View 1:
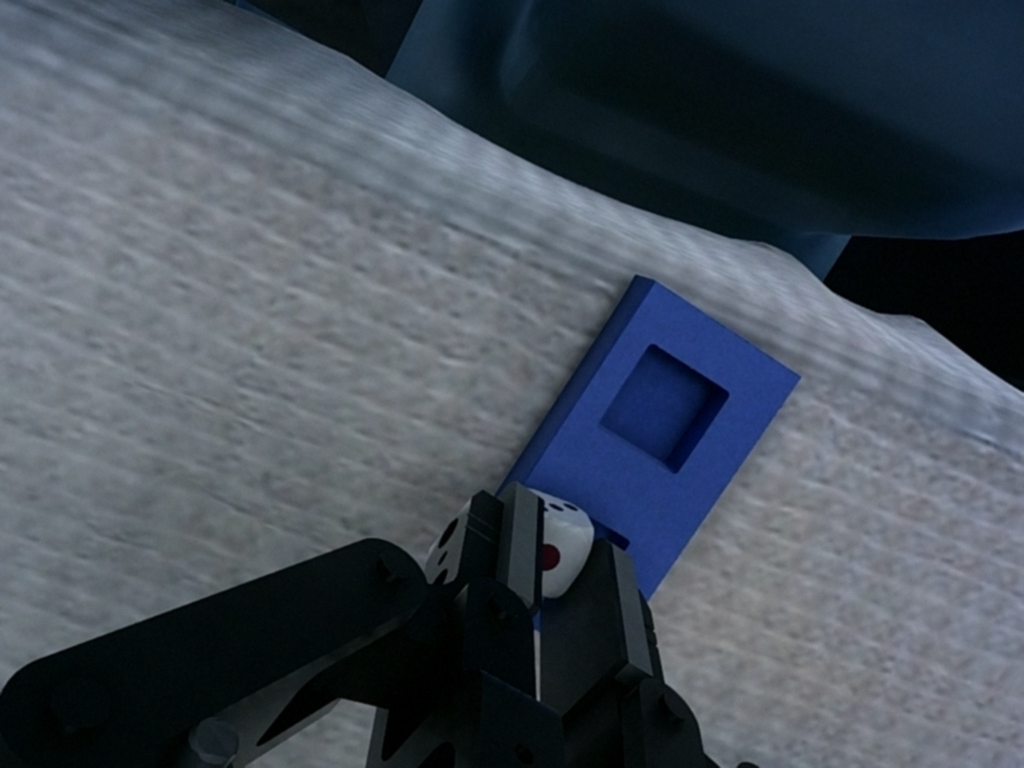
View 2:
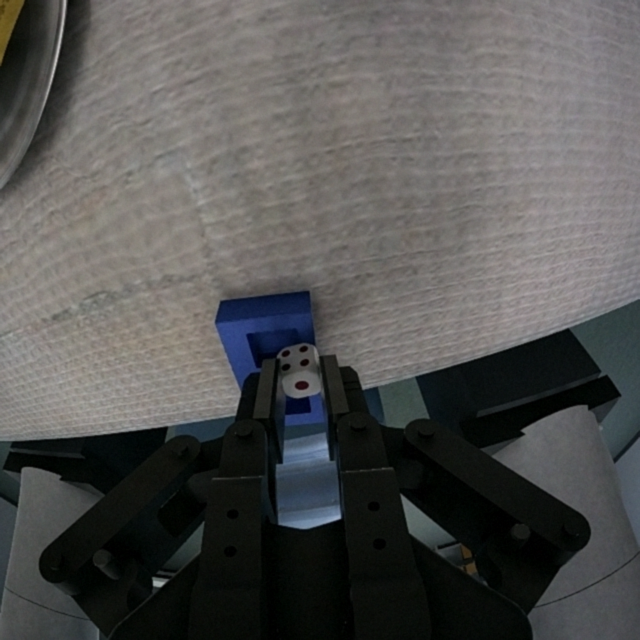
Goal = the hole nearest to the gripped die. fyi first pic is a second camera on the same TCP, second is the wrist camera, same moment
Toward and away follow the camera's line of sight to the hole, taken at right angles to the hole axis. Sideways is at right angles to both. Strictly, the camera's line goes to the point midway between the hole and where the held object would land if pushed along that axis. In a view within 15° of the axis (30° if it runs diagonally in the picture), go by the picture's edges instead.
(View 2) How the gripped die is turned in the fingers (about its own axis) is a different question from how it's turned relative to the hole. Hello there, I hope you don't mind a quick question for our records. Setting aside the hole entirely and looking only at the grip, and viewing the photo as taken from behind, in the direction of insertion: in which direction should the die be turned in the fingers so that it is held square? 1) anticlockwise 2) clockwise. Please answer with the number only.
2
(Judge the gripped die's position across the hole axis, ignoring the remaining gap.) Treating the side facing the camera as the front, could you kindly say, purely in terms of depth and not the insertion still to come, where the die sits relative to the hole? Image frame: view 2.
Behind it
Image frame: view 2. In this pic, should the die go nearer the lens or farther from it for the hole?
Nearer
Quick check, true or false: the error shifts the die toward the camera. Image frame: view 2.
False
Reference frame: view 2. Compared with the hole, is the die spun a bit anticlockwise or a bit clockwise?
anticlockwise
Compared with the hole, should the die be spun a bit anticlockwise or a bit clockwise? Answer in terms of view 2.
clockwise
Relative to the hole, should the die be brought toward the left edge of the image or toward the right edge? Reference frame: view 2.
It should be brought toward the left edge.
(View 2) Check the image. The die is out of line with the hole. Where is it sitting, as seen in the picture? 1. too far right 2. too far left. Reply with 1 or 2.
1
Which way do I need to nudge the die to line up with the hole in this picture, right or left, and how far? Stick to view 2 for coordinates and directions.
Left, 11 mm
